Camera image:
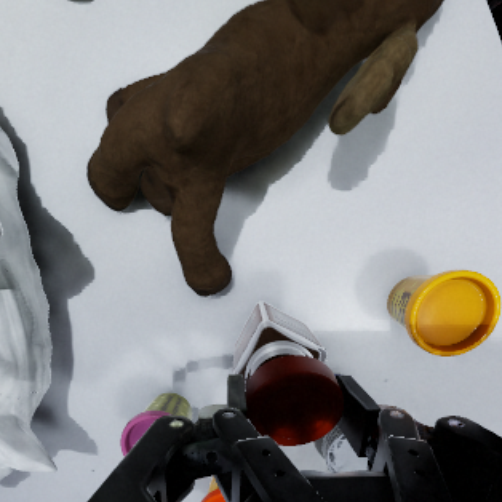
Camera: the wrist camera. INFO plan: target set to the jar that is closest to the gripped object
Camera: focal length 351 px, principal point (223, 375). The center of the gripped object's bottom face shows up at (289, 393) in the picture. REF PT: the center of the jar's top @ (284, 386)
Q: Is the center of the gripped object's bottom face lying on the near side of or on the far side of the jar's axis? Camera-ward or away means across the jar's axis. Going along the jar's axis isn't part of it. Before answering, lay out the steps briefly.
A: Leading end at (289, 393), jar at (284, 386)
Gap along the axis ≈ 7.7 mm
Pushed straight on, it lands at (288, 387)
Its miss has a component of 2.8 px to the far side
Scale that way ≈ 1.86 px/mm
Offset = 2.8 / 1.86 = 1.5 mm
=> Far side
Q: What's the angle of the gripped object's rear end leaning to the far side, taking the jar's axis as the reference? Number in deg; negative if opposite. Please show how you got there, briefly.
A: Leading end at (289, 393)
10 mm back along its center line: (293, 407)
If it were straight, that would be at (292, 402)
The difference has a component of 5.6 px to the far side
At about 2.01 px/mm, that's 5.6 / 2.01 = 2.8 mm
Its rear end leans asin(2.8 / 10) = 16° that way, so its leading end points to the near side
=> 16
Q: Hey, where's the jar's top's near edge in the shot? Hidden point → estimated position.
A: (273, 350)
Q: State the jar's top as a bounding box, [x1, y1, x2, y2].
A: [245, 348, 323, 420]
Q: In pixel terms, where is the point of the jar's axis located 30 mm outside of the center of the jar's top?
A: (291, 412)
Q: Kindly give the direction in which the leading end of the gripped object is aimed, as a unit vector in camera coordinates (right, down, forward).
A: [-0.02, -0.59, 0.81]
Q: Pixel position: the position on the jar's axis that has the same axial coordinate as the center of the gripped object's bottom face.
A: (285, 392)
